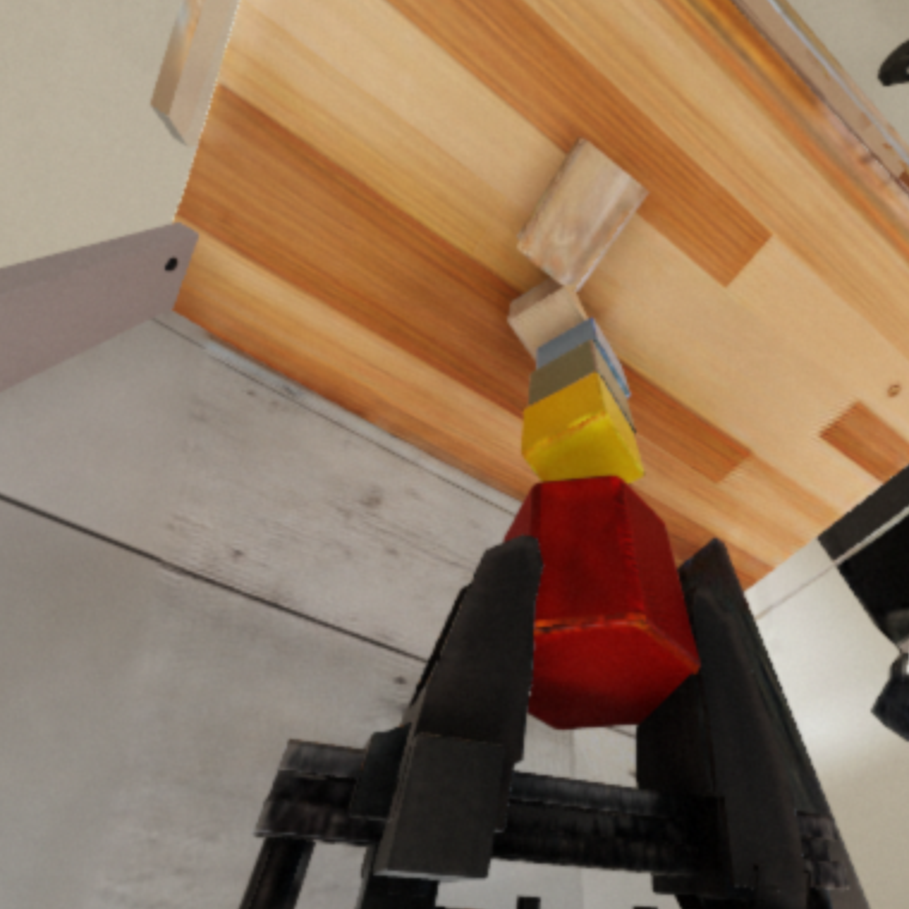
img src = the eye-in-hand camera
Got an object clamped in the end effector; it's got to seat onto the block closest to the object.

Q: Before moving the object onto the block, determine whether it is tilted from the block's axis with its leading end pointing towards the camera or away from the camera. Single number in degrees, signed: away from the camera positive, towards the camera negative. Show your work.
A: Leading end at (584, 531)
30 mm back along its center line: (590, 633)
If it were straight, that would be at (593, 628)
The difference has a component of 4.7 px away from the camera
At about 3.01 px/mm, that's 4.7 / 3.01 = 1.6 mm
Its tail end leans asin(1.6 / 30) = 3° that way, so its leading end points towards the camera
Final answer: -3
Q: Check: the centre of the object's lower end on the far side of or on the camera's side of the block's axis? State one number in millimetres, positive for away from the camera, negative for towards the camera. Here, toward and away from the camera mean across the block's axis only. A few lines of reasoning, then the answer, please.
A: Leading end at (584, 531), block at (584, 466)
Gap along the axis ≈ 26.2 mm
Pushed straight on, it lands at (578, 472)
Its miss has a component of 5.3 px away from the camera
Scale that way ≈ 2.63 px/mm
Offset = 5.3 / 2.63 = 2.0 mm
Final answer: 2.0
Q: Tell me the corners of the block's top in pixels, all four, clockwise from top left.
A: (519, 454), (606, 411), (646, 477), (565, 515)
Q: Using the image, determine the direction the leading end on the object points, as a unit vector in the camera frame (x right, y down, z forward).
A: [-0.03, -0.56, 0.83]
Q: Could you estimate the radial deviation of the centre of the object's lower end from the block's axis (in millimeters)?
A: 2.8
